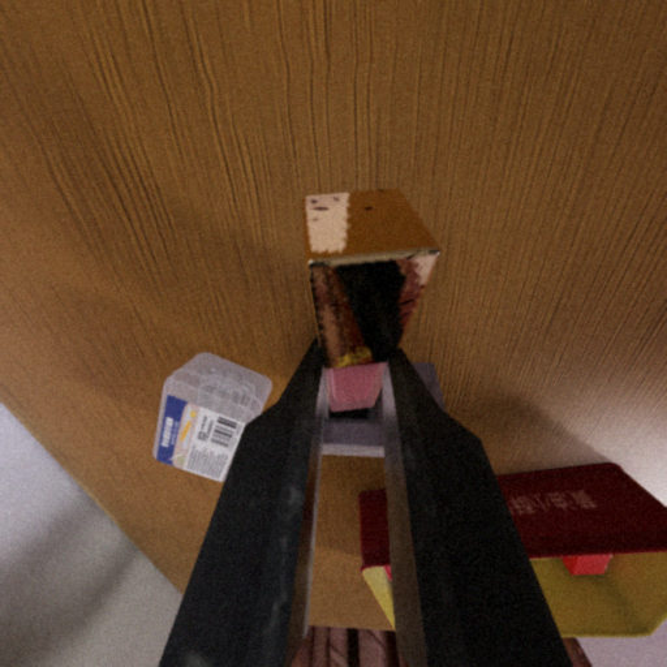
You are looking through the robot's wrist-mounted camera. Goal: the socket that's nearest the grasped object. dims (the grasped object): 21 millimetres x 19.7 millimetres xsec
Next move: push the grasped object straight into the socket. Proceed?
Not yet. Turn the grasped object 9° clockwise, as seen from its rear end. Then slide it straight in.
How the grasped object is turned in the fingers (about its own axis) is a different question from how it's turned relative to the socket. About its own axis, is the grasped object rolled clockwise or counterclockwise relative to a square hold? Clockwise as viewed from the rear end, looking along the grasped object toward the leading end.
counterclockwise
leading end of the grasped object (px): (348, 387)
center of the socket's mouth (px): (349, 392)
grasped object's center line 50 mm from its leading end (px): (353, 326)
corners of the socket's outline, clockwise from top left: (327, 369), (371, 370), (374, 419), (324, 417)
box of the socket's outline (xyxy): [324, 369, 374, 419]
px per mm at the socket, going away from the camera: 1.9
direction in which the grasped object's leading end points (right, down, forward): [0.03, 0.57, 0.82]
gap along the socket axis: 6.5 mm
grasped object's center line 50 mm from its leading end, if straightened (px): (352, 323)
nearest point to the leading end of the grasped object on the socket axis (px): (349, 387)
